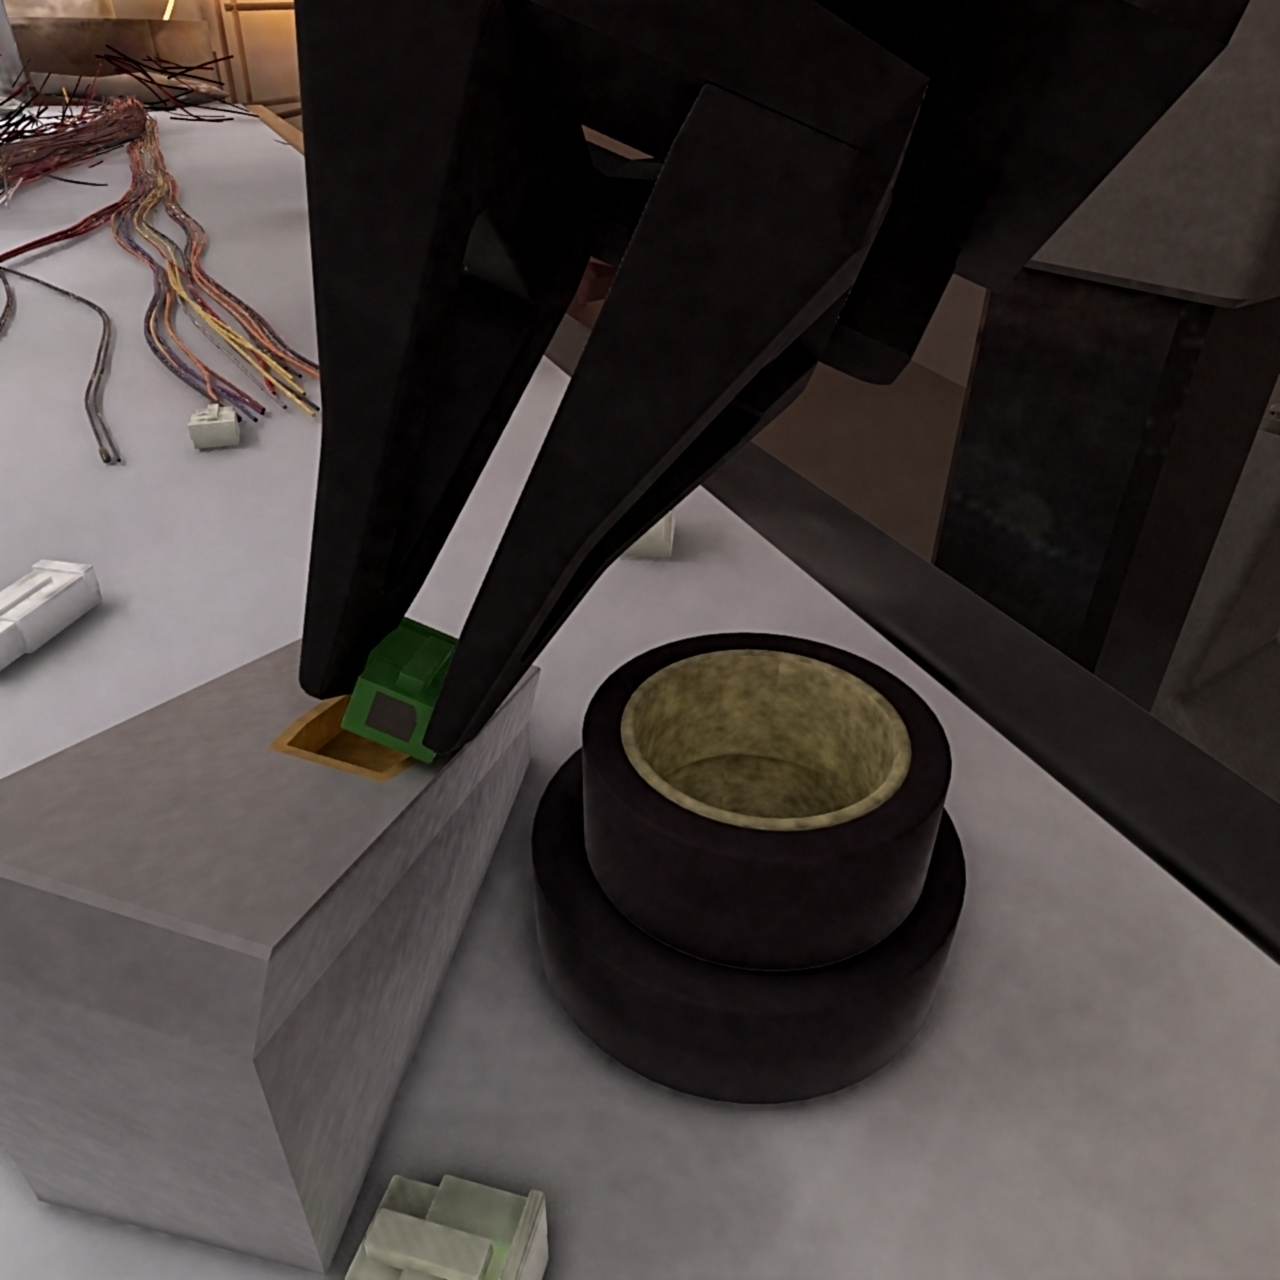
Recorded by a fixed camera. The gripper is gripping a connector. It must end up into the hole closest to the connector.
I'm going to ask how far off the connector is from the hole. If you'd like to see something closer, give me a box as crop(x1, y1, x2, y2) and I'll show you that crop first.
crop(210, 450, 600, 840)
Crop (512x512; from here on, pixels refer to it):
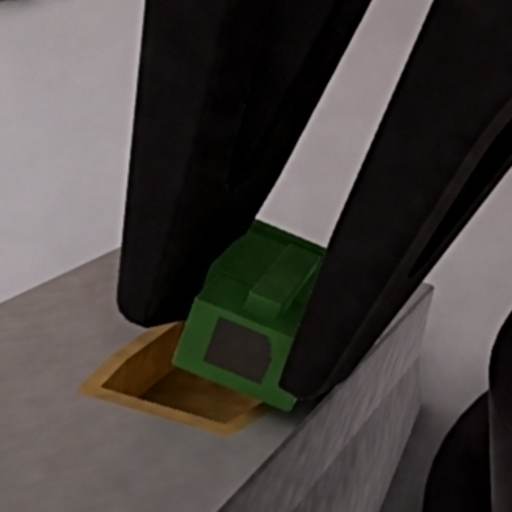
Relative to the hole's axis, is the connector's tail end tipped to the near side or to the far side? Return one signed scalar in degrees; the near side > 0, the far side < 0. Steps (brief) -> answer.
If it were straight, the connector would be seen about 68° from end-on
It's seen about 63° from end-on
Its tail end leans 68 - 63 = 5° to the near side, so its leading end points to the far side
Final answer: 5
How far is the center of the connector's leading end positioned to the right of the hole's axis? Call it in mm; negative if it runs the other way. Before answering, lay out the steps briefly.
Leading end at (258, 351), hole at (210, 368)
Gap along the axis ≈ 2.3 mm
Pushed straight in, it lands at (254, 372)
Its miss has a component of 44.3 px right
Scale that way ≈ 9.98 px/mm
Offset = 44.3 / 9.98 = 4.4 mm
Final answer: 4.4
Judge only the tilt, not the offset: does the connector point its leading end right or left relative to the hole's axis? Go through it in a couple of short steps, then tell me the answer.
Leading end at (258, 351)
10 mm back along its center line: (290, 268)
If it were straight, that would be at (275, 261)
The difference has a component of 15.7 px right
At about 10.12 px/mm, that's 15.7 / 10.12 = 1.6 mm
Its tail end leans asin(1.6 / 10) = 9° that way, so its leading end points left
Final answer: left
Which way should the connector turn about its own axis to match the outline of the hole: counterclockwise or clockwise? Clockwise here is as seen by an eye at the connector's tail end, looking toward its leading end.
clockwise
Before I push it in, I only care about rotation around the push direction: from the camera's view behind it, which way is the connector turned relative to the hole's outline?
Counterclockwise
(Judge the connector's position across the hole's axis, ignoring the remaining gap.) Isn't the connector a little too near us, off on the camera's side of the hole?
No
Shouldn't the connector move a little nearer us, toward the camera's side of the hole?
Yes
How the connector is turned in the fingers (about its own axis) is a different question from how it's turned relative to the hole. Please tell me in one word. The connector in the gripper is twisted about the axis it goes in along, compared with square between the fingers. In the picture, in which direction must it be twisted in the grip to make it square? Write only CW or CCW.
CW
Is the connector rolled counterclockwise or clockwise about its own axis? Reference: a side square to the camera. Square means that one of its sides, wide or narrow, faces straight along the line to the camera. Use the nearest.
clockwise
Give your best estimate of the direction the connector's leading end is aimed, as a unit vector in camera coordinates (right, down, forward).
[-0.40, 0.87, 0.30]
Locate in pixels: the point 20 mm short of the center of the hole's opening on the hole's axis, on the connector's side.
(243, 182)
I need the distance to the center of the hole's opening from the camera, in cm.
13.3 cm
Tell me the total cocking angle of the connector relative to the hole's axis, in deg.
10°
